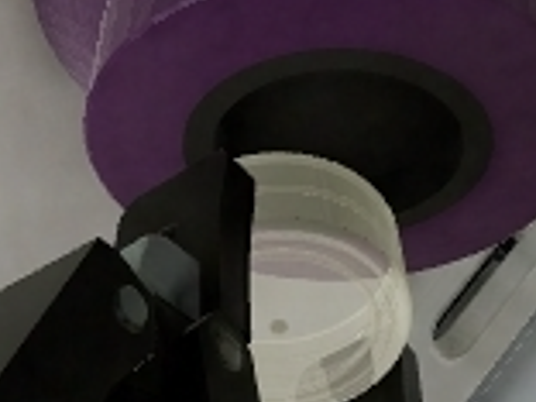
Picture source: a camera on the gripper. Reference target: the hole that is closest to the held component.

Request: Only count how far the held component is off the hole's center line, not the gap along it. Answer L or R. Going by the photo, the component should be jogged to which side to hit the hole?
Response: R
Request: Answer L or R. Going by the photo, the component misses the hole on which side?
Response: L
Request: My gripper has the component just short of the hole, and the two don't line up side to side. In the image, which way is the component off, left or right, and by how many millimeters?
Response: Left, 11 mm
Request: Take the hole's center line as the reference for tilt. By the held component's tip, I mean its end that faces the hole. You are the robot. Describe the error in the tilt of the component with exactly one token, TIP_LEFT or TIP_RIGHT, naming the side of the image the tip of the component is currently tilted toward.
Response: TIP_LEFT
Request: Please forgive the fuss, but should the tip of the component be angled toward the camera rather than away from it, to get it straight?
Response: Yes
